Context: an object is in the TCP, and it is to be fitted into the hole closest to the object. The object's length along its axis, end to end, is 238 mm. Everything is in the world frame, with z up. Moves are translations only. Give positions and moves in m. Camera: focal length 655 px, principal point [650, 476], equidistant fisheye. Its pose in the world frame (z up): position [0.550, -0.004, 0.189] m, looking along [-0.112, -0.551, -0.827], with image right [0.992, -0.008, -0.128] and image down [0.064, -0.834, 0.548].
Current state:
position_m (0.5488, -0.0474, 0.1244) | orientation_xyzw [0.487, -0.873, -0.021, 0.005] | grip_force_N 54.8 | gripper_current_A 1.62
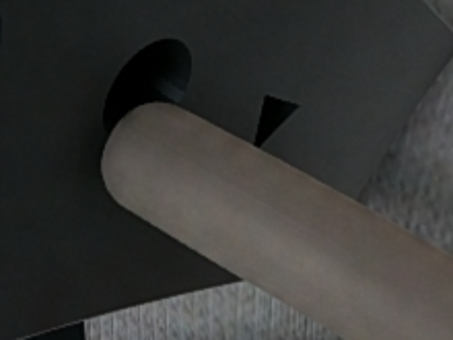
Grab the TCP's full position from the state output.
(0.5488, -0.0474, 0.1244)
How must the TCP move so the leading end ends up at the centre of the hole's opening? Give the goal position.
(0.5516, -0.0410, 0.1217)
